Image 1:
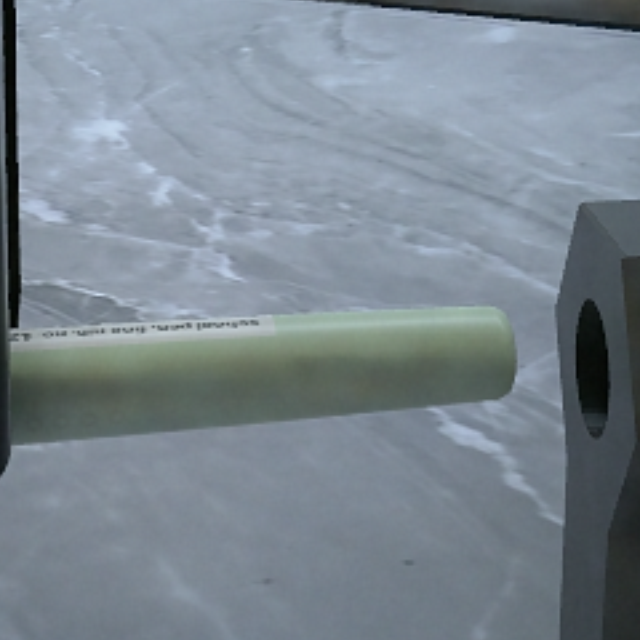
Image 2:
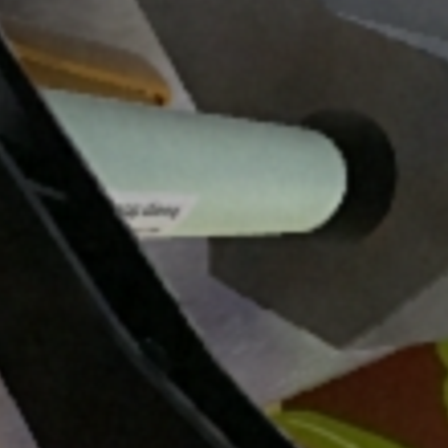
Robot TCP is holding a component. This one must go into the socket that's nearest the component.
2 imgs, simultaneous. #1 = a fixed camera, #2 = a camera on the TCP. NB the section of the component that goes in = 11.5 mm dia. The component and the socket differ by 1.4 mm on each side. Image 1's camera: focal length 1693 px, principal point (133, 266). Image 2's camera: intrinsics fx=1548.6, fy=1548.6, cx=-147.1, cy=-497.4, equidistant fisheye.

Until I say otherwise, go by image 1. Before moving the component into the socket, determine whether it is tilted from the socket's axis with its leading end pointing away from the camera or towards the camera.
Away
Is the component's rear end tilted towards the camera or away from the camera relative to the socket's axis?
Towards
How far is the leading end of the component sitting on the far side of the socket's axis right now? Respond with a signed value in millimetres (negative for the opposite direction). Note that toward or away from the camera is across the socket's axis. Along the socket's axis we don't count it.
0.6
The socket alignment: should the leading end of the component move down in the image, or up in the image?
Down
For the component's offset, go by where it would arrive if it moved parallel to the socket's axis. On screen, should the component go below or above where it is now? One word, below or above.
below
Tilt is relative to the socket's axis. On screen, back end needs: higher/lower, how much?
Higher, 2°
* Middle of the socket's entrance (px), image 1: (591, 368)
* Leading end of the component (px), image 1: (510, 351)
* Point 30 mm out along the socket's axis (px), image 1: (297, 379)
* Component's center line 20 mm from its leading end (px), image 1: (316, 365)
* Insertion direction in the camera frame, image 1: [1.00, -0.04, -0.03]
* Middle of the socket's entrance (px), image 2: (332, 178)
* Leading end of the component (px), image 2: (310, 180)
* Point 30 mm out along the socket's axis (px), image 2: (157, 162)
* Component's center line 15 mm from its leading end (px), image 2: (215, 176)
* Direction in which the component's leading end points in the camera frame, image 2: [0.75, 0.35, 0.56]
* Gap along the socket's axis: 8.1 mm
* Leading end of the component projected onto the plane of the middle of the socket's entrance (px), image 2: (350, 183)
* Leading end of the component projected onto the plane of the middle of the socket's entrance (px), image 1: (589, 348)
